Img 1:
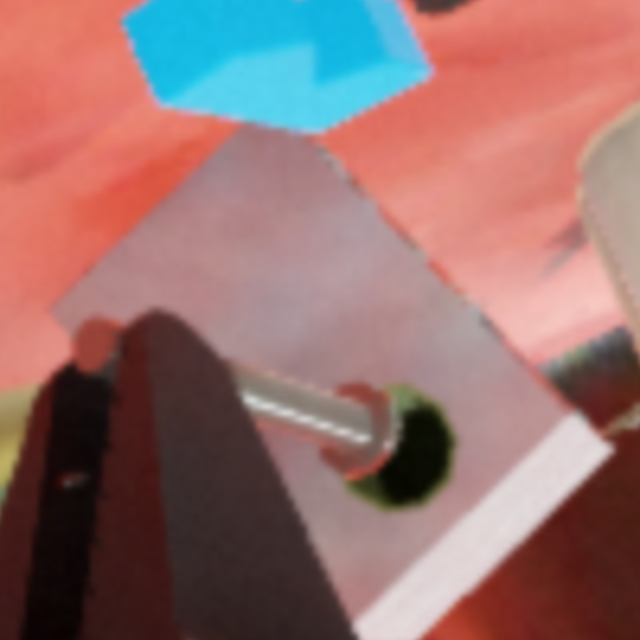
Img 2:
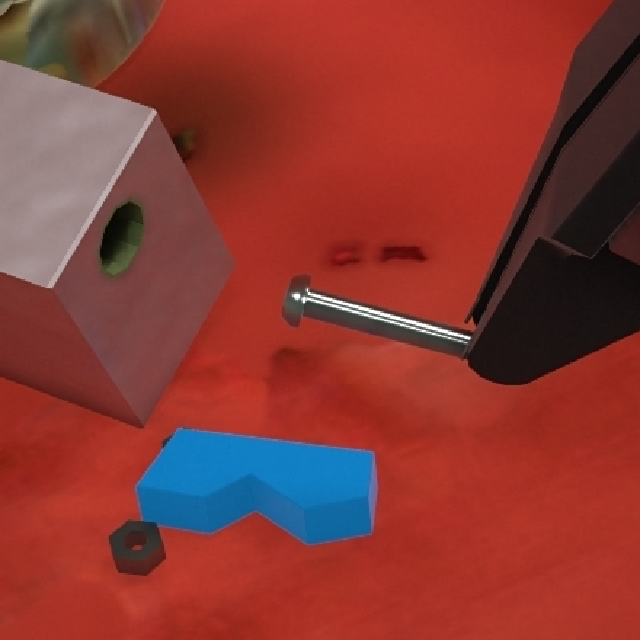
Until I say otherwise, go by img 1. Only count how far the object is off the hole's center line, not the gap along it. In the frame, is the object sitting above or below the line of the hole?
Below
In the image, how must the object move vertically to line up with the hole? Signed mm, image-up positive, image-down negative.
+1 mm
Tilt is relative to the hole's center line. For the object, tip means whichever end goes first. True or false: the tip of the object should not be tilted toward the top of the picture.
False
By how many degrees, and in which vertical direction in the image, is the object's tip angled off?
6° down
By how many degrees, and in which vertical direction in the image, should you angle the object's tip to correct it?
6° up
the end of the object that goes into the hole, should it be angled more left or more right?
left
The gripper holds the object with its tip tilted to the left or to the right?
The tip is tilted to the right.
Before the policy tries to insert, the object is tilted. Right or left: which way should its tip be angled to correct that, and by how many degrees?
Left, 24 degrees
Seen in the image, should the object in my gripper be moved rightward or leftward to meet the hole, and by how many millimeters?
Leftward, 3 mm
